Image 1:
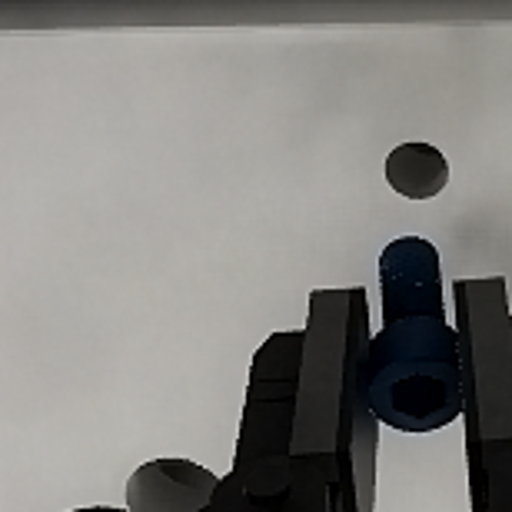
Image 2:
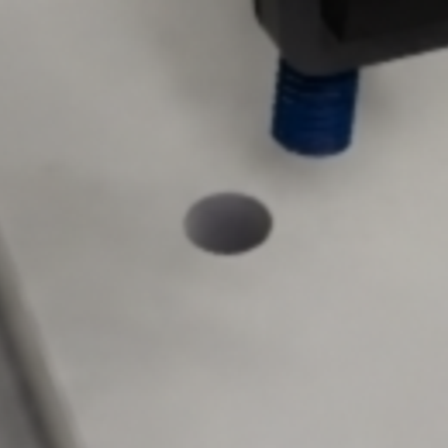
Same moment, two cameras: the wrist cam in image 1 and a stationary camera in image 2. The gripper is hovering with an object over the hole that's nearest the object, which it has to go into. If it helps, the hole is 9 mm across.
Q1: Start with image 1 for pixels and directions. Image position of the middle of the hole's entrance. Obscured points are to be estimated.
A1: [416, 171]

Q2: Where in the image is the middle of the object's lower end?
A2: [408, 258]

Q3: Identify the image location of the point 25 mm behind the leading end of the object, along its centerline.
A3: [416, 377]

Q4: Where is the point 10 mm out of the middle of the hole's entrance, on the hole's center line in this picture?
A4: [407, 204]

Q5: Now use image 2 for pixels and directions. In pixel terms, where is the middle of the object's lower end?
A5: [310, 137]

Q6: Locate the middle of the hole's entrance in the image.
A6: [227, 222]

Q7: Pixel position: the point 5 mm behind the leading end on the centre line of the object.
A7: [314, 94]

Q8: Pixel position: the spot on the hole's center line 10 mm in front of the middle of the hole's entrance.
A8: [227, 150]

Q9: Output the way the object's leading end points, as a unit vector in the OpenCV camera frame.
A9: [-0.09, 0.88, 0.47]

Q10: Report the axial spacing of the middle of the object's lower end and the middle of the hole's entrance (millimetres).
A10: 9.5 mm

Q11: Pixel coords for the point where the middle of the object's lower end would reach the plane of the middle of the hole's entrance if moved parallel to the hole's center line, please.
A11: [308, 205]

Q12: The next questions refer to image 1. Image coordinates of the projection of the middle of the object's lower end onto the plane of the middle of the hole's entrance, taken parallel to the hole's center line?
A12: [417, 224]

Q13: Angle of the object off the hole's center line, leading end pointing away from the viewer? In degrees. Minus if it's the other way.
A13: -4

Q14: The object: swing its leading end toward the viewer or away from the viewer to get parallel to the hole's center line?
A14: away

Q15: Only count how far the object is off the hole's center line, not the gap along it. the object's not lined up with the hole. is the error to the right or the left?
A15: to the right

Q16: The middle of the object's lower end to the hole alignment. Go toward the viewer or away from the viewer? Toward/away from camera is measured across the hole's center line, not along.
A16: toward

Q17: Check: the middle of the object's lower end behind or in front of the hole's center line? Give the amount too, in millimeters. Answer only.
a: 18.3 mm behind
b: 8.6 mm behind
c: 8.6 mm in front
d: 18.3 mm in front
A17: b

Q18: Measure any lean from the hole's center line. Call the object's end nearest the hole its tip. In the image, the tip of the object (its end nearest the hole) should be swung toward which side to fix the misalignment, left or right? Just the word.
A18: right

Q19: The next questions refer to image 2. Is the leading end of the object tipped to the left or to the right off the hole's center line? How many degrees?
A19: left, 4°

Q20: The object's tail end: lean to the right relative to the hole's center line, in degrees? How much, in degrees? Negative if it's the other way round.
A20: 4
